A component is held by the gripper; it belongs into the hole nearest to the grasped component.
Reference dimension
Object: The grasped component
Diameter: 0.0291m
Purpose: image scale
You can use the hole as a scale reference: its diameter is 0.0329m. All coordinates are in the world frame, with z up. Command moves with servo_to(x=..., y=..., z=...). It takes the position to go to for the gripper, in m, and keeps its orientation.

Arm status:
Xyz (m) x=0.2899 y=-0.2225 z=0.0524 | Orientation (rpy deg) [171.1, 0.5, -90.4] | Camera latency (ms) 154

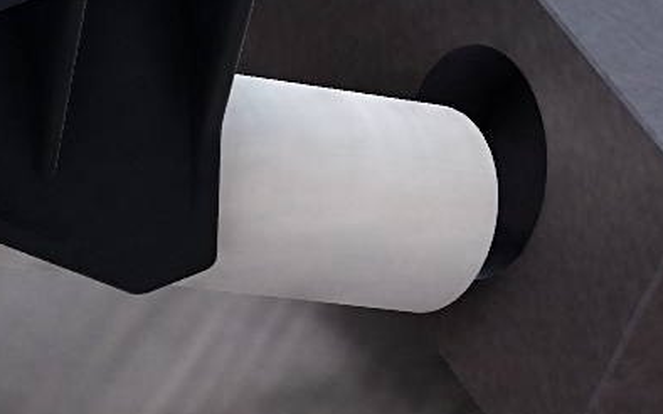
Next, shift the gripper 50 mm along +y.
servo_to(x=0.2899, y=-0.1725, z=0.0524)

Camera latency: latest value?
154 ms
